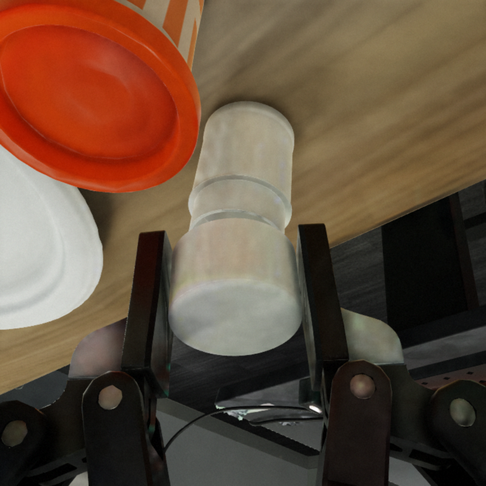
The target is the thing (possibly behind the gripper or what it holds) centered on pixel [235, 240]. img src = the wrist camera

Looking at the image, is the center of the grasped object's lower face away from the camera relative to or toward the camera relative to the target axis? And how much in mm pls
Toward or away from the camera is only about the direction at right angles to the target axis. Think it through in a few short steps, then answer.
Leading end at [234, 260], target at [235, 240]
Gap along the axis ≈ 17.8 mm
Pushed straight on, it lands at [241, 209]
Its miss has a component of 31.6 px toward the camera
Scale that way ≈ 2.08 px/mm
Offset = 31.6 / 2.08 = 15.2 mm
Final answer: 15.2 mm toward
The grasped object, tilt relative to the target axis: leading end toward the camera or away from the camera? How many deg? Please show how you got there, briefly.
If it were straight, the grasped object would be seen about 56° from end-on
It's seen about 50° from end-on
Its tail end leans 56 - 50 = 6° toward the camera, so its leading end points away from the camera
Final answer: 6° away
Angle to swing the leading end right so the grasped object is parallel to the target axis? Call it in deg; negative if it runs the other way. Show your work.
Leading end at [234, 260]
20 mm back along its center line: [235, 324]
If it were straight, that would be at [224, 328]
The difference has a component of 10.0 px right
At about 4.16 px/mm, that's 10.0 / 4.16 = 2.4 mm
Its tail end leans asin(2.4 / 20) = 7° that way, so its leading end points left
Final answer: +7
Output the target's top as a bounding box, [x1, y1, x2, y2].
[188, 209, 283, 267]
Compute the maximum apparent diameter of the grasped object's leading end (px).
124
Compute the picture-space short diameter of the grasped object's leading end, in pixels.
80
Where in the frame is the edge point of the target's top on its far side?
[231, 267]
